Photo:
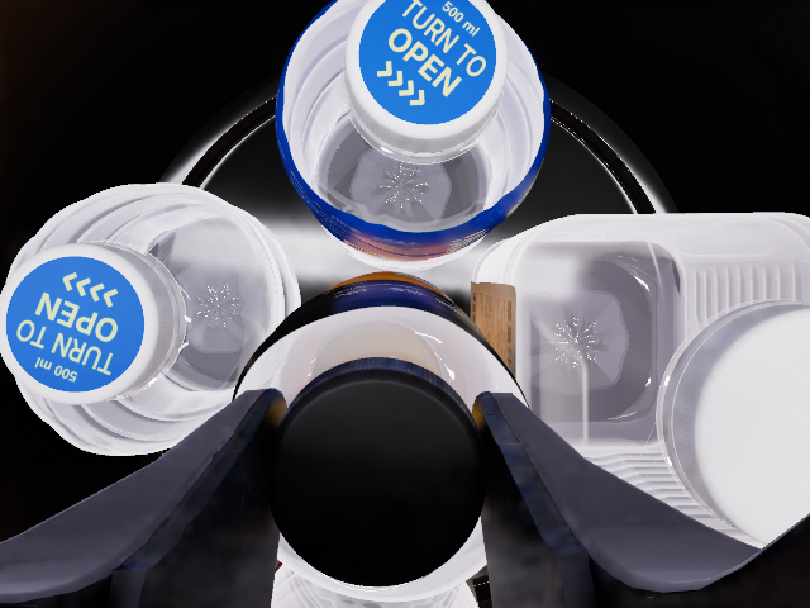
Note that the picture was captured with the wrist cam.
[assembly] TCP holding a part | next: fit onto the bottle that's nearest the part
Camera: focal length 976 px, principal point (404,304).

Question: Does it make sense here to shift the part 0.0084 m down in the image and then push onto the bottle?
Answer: Not yet. Tilt the part's rear end 3 deg up in the image, pivoting on its leading end. Then make that move, and push it straight on.
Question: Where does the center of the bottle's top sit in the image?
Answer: (372,512)
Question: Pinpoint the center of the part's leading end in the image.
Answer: (378,460)
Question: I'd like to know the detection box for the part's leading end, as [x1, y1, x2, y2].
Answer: [273, 356, 482, 563]
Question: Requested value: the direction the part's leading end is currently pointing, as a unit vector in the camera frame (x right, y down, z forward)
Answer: [0.00, -0.07, 1.00]
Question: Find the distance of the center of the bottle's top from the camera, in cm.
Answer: 14.8 cm
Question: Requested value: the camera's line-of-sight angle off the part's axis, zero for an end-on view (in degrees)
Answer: 13 deg
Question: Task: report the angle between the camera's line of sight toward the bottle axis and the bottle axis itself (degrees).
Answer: 14 deg
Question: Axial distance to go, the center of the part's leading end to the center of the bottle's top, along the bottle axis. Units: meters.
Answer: Hard to tell when looking along the axis: about 0.0000 to 0.0070 m. A look from the side would settle it.
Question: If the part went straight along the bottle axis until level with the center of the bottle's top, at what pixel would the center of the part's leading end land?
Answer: (379,455)
